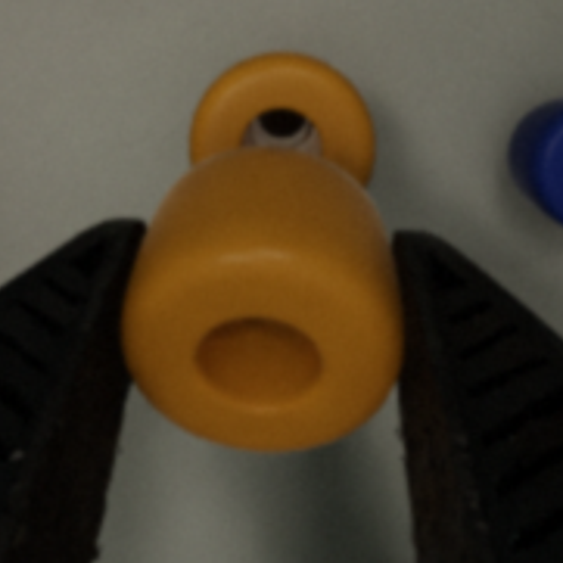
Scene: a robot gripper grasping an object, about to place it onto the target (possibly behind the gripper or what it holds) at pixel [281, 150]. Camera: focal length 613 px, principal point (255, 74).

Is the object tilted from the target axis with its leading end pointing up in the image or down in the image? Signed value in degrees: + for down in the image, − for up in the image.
-22.1
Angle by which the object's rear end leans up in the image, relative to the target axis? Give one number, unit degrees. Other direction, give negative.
-22.1
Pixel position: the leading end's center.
(269, 234)
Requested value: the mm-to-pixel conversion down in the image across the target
7.0
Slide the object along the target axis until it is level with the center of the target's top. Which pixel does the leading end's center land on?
(272, 206)
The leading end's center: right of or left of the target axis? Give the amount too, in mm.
left, 1 mm
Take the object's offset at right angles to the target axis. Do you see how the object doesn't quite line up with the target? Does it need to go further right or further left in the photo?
It needs to go further right.
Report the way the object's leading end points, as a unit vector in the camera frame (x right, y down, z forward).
[0.07, -0.41, 0.91]
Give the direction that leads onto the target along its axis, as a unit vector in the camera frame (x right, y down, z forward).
[0.06, -0.04, 1.00]
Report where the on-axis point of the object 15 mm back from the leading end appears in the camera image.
(261, 332)
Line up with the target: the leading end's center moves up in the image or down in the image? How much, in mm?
up, 8 mm
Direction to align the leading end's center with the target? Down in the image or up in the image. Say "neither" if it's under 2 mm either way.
up
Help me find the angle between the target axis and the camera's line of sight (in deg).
9.3 degrees
